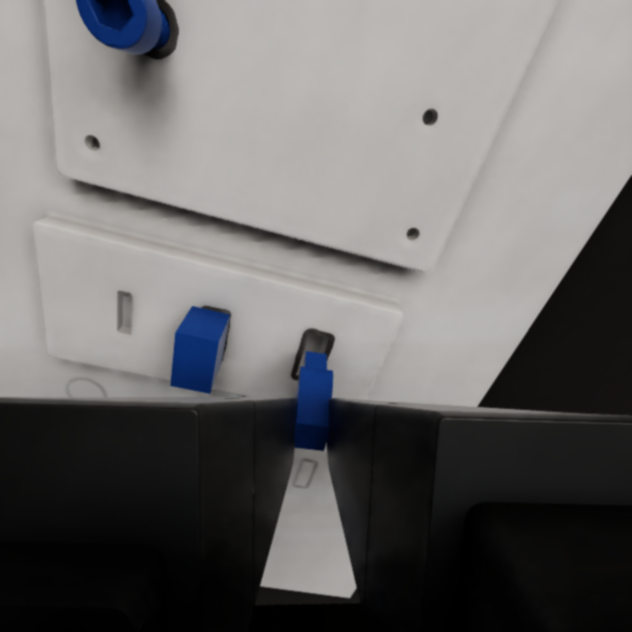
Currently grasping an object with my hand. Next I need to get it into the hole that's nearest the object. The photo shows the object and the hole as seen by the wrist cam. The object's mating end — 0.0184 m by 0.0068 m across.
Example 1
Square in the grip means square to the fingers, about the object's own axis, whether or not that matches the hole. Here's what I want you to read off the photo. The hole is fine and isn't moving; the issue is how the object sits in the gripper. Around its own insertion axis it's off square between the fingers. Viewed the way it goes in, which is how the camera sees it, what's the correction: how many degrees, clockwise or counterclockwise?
8 degrees counterclockwise
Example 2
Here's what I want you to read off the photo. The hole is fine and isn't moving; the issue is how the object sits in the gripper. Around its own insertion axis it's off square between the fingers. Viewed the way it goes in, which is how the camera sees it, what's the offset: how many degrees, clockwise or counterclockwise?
8 degrees clockwise
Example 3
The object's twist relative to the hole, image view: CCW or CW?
CCW
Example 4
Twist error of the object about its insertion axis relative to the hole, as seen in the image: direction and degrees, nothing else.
counterclockwise 6°
